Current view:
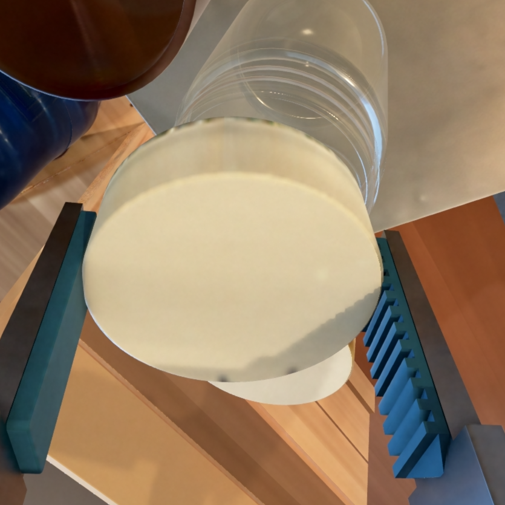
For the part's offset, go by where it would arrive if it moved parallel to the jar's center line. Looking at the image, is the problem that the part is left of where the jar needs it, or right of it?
It's left of it.

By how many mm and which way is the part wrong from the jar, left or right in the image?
4.1 mm left

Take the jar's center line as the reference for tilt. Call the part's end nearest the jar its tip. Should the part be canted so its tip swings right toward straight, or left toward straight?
Right

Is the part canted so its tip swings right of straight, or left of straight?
Left

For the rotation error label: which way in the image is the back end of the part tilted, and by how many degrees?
Right, 12.5°
